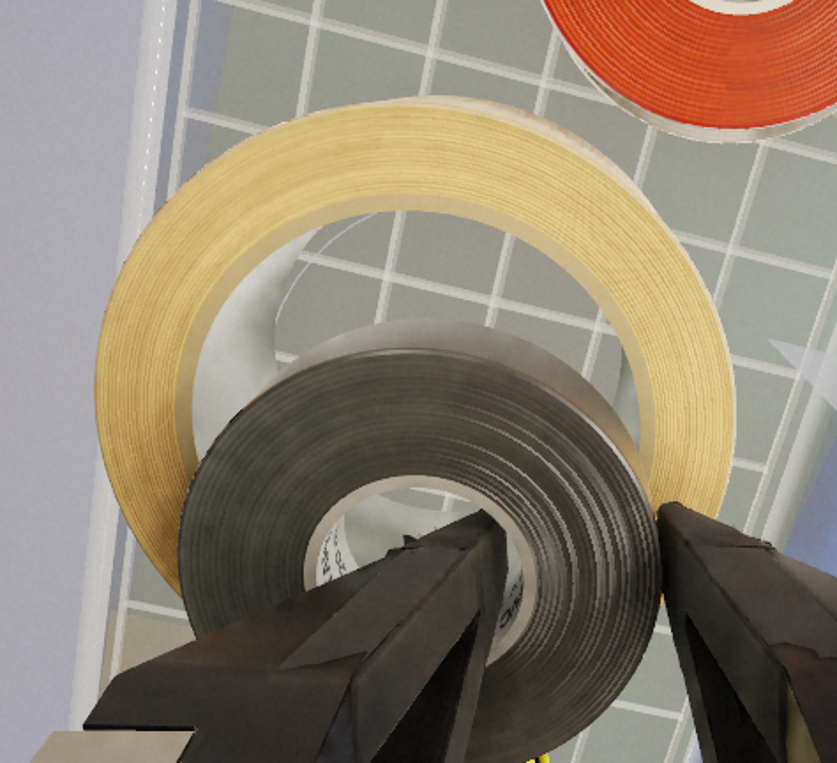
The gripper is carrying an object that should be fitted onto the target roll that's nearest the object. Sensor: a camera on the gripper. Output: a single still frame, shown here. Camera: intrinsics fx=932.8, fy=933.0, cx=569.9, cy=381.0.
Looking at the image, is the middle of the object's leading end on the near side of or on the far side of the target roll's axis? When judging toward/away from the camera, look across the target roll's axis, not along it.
Far side

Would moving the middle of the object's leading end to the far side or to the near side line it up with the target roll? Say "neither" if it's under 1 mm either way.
Near side

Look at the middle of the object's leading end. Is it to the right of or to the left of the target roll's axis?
Right

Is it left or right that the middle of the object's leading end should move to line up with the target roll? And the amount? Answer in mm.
8.0 mm left
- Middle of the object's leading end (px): [436, 527]
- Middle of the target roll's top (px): [418, 435]
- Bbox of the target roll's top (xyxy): [90, 100, 737, 704]
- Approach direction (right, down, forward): [-0.01, -0.31, 0.95]
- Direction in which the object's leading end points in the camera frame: [0.00, -0.30, 0.95]
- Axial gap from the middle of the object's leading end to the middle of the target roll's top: 1.7 mm
